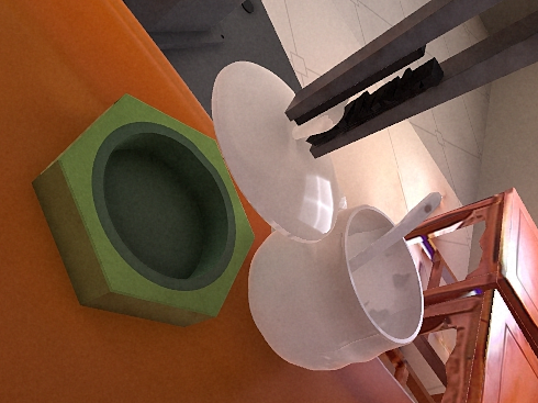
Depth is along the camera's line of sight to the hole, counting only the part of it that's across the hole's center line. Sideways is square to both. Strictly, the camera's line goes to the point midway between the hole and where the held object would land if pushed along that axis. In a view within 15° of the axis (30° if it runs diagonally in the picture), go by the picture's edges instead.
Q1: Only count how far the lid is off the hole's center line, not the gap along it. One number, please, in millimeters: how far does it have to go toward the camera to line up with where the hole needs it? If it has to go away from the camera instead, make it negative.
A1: -7.9 mm

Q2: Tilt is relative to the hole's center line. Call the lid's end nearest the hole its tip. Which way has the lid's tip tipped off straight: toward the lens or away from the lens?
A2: Toward the lens, by 5°.

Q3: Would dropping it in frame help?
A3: No

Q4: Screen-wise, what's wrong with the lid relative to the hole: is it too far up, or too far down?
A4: It's too far down on the screen.

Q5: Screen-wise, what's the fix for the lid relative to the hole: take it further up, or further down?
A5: Take it further up on the screen.
